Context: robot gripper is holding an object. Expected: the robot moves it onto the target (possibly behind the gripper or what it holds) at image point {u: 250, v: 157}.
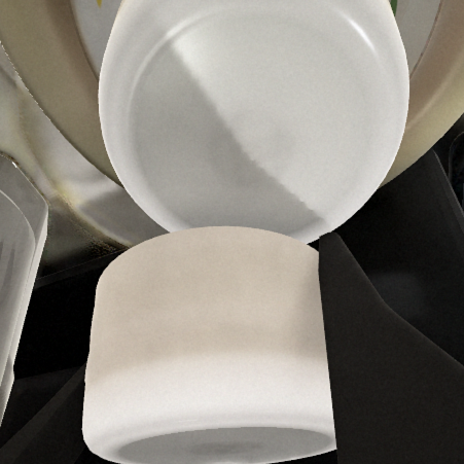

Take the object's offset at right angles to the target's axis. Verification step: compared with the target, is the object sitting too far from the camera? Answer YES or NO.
YES
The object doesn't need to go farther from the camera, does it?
No, it doesn't.
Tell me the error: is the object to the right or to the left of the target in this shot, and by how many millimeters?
To the left, 5.2 millimeters
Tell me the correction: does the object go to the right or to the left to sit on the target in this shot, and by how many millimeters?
To the right, 5.2 millimeters
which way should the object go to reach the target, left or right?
right
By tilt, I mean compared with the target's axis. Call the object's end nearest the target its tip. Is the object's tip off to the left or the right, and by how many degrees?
The left, 5°
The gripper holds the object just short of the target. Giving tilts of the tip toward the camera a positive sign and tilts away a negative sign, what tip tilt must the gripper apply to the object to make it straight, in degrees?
-6°
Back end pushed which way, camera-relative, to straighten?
Toward the camera.
